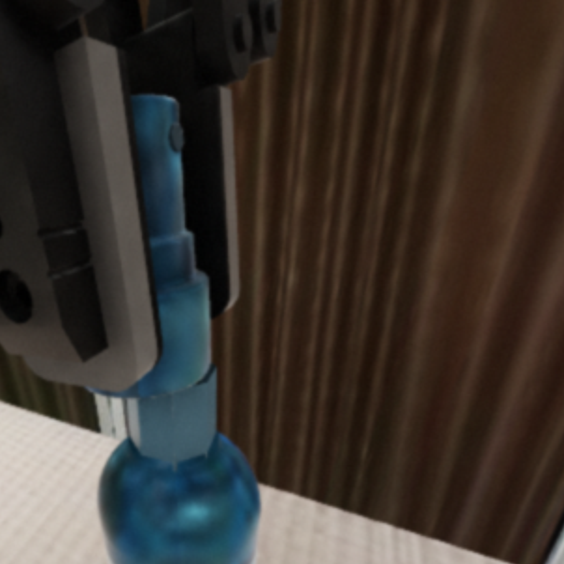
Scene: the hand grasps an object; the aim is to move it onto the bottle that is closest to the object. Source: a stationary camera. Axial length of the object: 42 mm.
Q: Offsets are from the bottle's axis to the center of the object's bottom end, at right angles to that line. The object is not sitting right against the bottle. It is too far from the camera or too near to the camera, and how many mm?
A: Too near to the camera, by 7.4 mm.
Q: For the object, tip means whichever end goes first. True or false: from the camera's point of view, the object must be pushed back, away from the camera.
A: True
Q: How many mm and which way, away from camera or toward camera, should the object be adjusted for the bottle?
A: 7.4 mm away from the camera.
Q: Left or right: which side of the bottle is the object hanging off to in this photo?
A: left
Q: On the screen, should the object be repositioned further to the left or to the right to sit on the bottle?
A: It should be repositioned further to the right.
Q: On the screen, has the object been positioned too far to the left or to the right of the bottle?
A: It has been positioned too far to the left.
